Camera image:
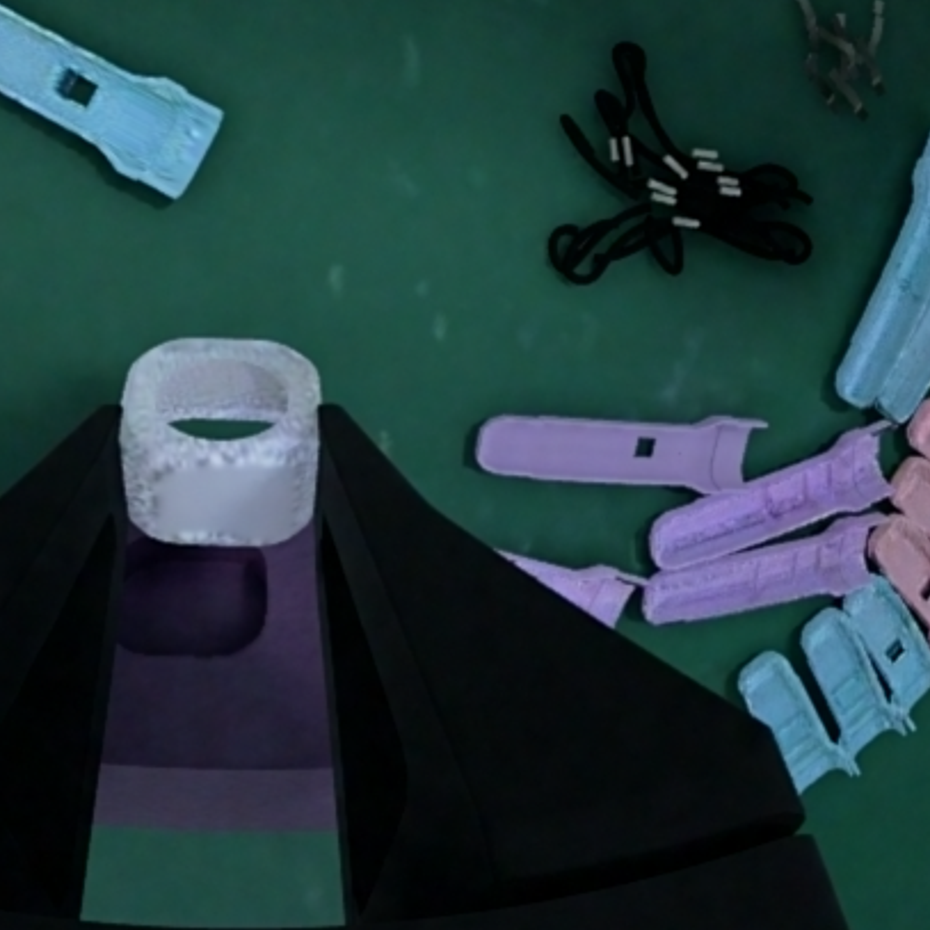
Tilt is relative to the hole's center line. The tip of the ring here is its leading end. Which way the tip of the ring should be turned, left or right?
It should be turned to the right.

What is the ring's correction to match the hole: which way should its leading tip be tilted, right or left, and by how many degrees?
Right, 4 degrees

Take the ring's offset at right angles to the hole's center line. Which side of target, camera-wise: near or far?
Near.

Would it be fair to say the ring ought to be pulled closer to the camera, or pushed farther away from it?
pushed

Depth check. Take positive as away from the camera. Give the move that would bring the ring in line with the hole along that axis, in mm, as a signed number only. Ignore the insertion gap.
+11

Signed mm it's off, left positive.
-8 mm

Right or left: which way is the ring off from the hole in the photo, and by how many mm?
Right, 8 mm
